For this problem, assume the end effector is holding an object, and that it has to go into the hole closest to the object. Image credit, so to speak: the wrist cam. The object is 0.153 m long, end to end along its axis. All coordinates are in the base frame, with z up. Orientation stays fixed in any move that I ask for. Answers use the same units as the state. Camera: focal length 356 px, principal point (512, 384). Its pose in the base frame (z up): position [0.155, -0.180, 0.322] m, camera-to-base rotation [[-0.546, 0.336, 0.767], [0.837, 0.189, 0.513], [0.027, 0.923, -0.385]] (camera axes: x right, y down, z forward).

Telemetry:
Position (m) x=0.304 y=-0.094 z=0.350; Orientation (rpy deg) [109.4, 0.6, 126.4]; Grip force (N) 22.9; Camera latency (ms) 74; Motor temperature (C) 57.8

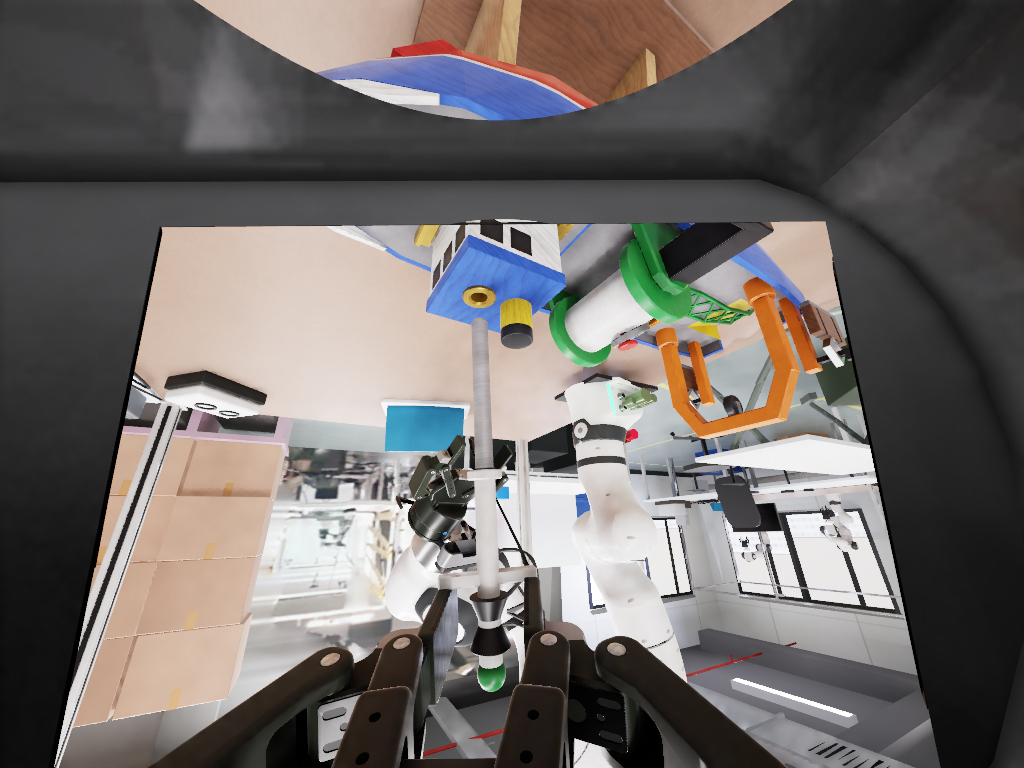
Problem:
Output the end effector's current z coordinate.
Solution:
0.350
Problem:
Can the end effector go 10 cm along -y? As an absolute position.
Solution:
x=0.304 y=-0.194 z=0.350
